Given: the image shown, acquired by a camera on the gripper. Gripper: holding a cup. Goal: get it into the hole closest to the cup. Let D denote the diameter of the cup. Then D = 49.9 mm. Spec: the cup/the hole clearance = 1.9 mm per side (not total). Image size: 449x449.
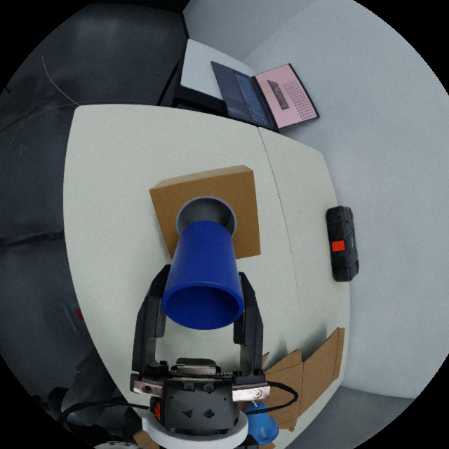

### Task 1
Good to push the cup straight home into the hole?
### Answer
No. Tilt the cup's tail end 2° toward the camera, pivoting on its leading end. Move the cup 15 mm toward the camera. Then guide it straight in.

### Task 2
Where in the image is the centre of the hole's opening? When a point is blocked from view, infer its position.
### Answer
(206, 225)

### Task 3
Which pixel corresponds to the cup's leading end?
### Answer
(205, 244)

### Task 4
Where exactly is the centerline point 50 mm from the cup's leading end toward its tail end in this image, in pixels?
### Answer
(203, 283)

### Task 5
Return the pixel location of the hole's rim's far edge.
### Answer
(205, 249)

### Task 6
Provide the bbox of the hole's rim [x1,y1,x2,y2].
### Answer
[178, 197, 234, 249]

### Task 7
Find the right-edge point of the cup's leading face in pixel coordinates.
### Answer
(232, 245)

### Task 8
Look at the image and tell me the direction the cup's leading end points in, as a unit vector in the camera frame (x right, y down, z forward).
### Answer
[-0.06, -0.45, 0.89]

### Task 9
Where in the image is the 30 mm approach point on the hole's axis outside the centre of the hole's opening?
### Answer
(205, 241)

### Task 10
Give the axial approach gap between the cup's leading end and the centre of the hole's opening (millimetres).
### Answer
10 mm

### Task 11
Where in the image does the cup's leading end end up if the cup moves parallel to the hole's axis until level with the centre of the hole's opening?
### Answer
(205, 239)
